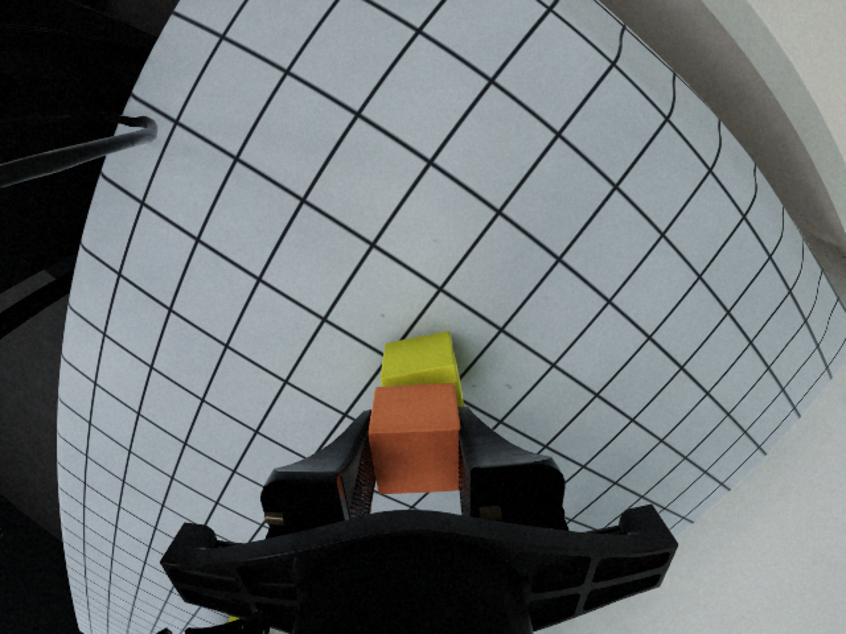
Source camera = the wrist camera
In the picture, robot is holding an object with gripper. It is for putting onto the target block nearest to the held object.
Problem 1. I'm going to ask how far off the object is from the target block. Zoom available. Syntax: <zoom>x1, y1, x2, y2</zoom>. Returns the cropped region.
<zoom>340, 300, 550, 510</zoom>
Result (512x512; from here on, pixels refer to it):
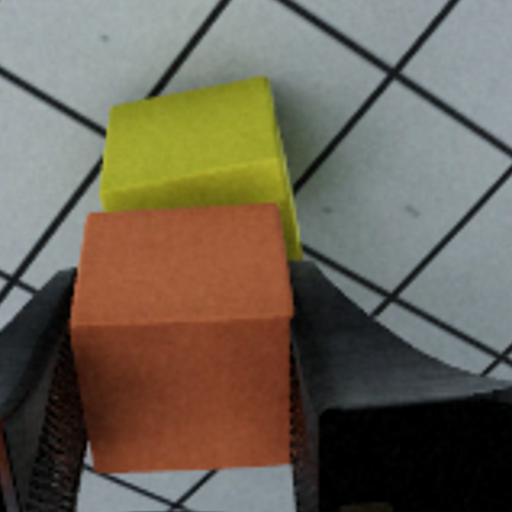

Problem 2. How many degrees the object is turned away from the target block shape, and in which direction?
9° clockwise

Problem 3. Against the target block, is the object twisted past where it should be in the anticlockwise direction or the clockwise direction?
clockwise

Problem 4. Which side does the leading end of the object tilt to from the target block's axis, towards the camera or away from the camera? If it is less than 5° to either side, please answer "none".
none

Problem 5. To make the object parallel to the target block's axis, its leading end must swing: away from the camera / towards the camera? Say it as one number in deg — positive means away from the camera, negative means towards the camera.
-2

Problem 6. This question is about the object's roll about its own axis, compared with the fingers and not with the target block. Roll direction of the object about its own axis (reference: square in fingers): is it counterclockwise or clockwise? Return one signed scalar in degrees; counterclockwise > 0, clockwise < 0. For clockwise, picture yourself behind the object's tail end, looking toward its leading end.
0

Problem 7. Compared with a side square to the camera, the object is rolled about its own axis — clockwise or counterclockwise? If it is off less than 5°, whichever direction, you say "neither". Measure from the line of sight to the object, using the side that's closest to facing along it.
neither

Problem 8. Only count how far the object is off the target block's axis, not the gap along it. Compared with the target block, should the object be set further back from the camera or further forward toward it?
Further forward

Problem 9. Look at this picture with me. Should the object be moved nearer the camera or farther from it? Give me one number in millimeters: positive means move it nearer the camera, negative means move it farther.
+3.5 mm

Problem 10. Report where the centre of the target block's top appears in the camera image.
(208, 251)

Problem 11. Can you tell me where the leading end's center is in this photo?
(188, 281)

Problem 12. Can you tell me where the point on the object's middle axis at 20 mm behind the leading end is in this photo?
(188, 350)

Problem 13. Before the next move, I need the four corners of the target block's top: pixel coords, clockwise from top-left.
(96, 193), (281, 157), (311, 303), (142, 333)

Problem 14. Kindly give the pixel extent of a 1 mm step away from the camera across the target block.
4.3

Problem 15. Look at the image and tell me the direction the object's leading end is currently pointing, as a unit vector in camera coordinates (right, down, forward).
[-0.01, -0.39, 0.92]

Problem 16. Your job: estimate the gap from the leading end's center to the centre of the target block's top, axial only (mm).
4.5

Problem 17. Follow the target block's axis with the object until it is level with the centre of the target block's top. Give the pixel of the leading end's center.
(187, 266)
